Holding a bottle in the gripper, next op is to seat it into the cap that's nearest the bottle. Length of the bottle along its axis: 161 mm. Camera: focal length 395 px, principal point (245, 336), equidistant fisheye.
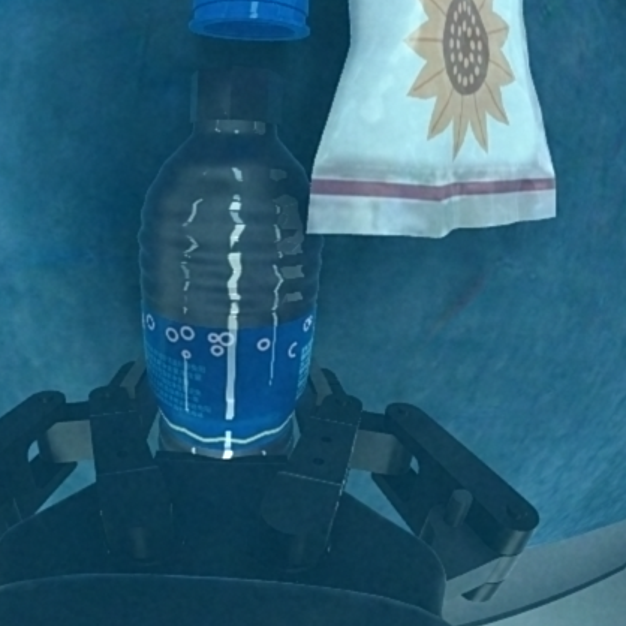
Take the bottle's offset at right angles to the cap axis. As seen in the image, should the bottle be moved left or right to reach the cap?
Right
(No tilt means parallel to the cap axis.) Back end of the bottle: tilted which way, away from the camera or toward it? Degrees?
Toward the camera, 7°
